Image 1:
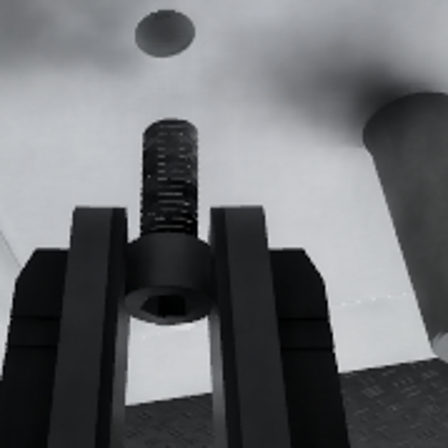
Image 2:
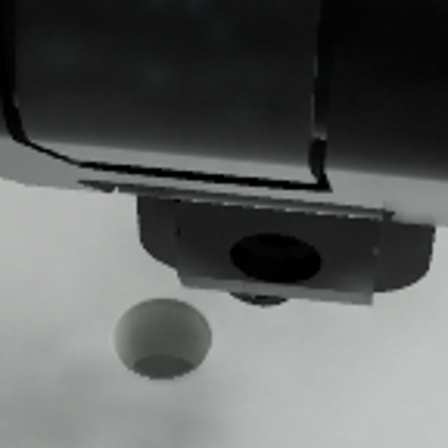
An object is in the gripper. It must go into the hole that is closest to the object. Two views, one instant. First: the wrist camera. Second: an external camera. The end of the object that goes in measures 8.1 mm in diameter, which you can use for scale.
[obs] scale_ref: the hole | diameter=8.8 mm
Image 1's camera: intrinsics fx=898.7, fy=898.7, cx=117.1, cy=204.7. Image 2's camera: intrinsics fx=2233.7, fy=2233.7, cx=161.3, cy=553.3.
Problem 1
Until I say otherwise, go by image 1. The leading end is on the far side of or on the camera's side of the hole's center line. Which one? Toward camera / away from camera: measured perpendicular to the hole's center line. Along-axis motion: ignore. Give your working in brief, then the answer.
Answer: Image 1: leading end at [170, 134], hole at [164, 34]
Image 2: leading end at [261, 268], hole at [162, 337]
Let g be the gap along the axis, d the offset away from image 1's camera, and s the offset to the right in image 1
s ≈ -1.0 mm
In image 1 it looks 14.6 mm out along the axis: 0.66 g + 0.75 d = 14.6
In image 2 it looks 8.6 mm across the axis (right is positive): 1.0 d + 0.05 s = 8.6
Solving: g = 12.3 mm, d = 8.6 mm
So: far side
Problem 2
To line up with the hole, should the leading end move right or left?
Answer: right
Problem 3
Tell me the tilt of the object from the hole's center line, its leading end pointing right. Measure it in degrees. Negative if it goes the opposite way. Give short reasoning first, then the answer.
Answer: Leading end at [170, 134]
20 mm back along its center line: [168, 252]
If it were straight, that would be at [184, 241]
The difference has a component of 16.8 px left
At about 7.32 px/mm, that's 16.8 / 7.32 = 2.3 mm
Its back end leans asin(2.3 / 20) = 7° that way, so its leading end points right
So: 7
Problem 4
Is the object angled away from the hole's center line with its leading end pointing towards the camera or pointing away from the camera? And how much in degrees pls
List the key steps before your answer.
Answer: Leading end at [170, 134]
20 mm back along its center line: [168, 252]
If it were straight, that would be at [184, 241]
The difference has a component of 9.7 px away from the camera
At about 4.25 px/mm, that's 9.7 / 4.25 = 2.3 mm
Its back end leans asin(2.3 / 20) = 7° that way, so its leading end points towards the camera
So: 7° towards
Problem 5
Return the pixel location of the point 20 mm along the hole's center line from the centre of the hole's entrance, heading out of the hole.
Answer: [177, 131]
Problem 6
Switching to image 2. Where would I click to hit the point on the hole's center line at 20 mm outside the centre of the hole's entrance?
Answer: [162, 198]
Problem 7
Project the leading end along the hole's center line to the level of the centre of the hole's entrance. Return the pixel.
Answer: [256, 350]
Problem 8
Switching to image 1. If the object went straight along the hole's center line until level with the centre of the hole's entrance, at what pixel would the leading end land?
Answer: [163, 77]
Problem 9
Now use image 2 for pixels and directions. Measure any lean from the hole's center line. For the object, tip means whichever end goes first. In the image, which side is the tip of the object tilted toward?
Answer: Left
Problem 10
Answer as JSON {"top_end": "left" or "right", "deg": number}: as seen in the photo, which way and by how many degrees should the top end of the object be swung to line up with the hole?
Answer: {"top_end": "left", "deg": 6}
